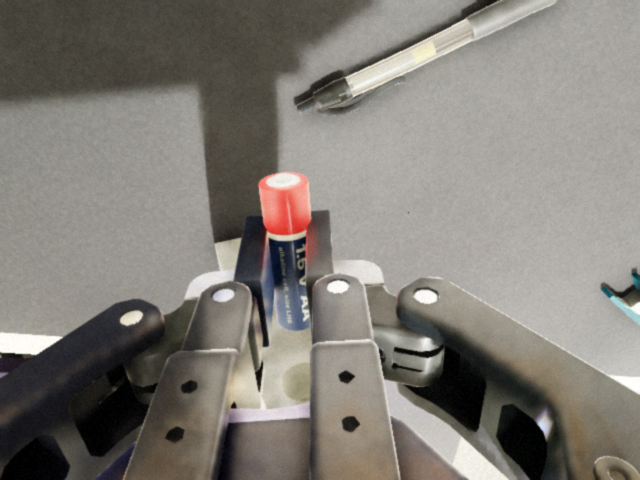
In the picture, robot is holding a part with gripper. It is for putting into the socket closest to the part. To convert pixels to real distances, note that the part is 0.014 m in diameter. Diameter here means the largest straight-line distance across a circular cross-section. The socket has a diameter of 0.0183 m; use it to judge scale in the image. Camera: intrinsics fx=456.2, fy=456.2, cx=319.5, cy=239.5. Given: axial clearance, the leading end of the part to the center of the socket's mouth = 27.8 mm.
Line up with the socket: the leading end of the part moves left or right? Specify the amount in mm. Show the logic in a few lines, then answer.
Leading end at (297, 318), socket at (306, 381)
Gap along the axis ≈ 27.8 mm
Pushed straight in, it lands at (304, 377)
Its miss has a component of 1.6 px left
Scale that way ≈ 2.75 px/mm
Offset = 1.6 / 2.75 = 0.6 mm
Final answer: Right, 0.6 mm

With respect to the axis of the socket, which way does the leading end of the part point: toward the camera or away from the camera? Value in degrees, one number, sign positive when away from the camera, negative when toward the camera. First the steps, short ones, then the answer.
Leading end at (297, 318)
50 mm back along its center line: (283, 179)
If it were straight, that would be at (283, 180)
The difference has a component of 1.7 px away from the camera
At about 1.39 px/mm, that's 1.7 / 1.39 = 1.2 mm
Its back end leans asin(1.2 / 50) = 1° that way, so its leading end points toward the camera
Final answer: -1

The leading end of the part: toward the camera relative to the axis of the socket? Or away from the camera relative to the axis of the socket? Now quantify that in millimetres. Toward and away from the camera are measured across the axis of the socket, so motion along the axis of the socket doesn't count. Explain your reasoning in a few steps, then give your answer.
Leading end at (297, 318), socket at (306, 381)
Gap along the axis ≈ 27.8 mm
Pushed straight in, it lands at (304, 377)
Its miss has a component of 4.1 px away from the camera
Scale that way ≈ 2.11 px/mm
Offset = 4.1 / 2.11 = 1.9 mm
Final answer: Away, 1.9 mm

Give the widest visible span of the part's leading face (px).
42 px

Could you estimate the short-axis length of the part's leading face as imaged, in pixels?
26 px

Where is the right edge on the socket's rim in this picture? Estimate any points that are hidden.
(331, 378)

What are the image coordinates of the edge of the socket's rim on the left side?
(280, 384)

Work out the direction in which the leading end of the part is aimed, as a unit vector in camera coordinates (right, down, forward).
[0.06, 0.87, 0.49]
